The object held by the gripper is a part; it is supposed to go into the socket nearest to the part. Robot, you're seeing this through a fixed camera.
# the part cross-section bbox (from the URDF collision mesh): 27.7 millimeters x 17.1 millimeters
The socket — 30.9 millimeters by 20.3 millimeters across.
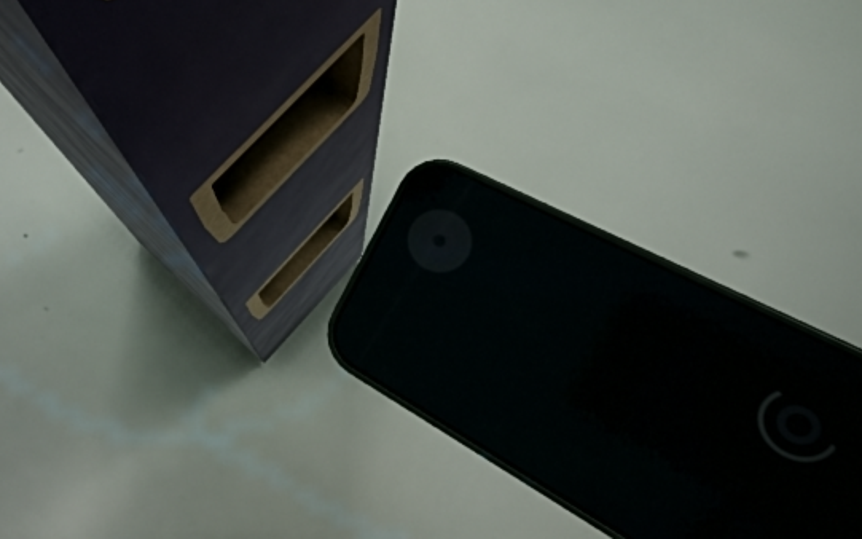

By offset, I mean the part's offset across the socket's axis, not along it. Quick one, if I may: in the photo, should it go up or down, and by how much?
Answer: Up, 5 mm
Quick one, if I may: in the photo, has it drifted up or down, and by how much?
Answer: Down, 5 mm
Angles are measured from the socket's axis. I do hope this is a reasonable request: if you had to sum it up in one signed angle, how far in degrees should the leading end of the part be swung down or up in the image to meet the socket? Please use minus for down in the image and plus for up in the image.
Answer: +12°
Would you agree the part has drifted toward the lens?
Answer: Yes
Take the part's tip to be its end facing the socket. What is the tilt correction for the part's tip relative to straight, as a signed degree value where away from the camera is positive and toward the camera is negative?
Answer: -4°
